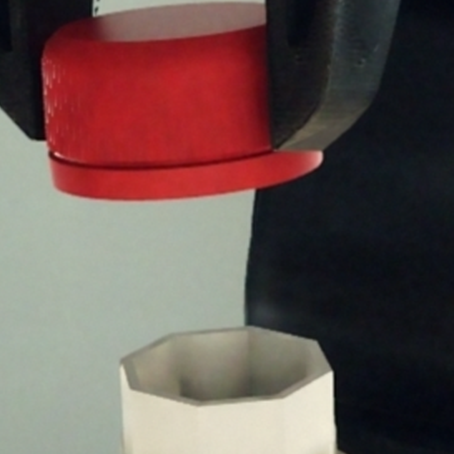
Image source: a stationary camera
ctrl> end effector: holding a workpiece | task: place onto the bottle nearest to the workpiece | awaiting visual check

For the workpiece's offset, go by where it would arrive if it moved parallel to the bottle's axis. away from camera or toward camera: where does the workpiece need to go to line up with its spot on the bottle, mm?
away from camera, 2 mm

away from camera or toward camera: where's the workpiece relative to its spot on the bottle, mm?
toward camera, 2 mm

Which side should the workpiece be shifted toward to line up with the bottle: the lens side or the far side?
the far side

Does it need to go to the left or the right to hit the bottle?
right

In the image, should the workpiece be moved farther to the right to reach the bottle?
Yes

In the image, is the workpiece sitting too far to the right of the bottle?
No

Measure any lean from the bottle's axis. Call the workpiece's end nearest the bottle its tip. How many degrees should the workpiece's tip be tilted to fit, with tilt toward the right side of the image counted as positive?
-3°

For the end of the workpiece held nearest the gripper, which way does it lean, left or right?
left

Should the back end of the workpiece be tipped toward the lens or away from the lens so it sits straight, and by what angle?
Toward the lens, 6°
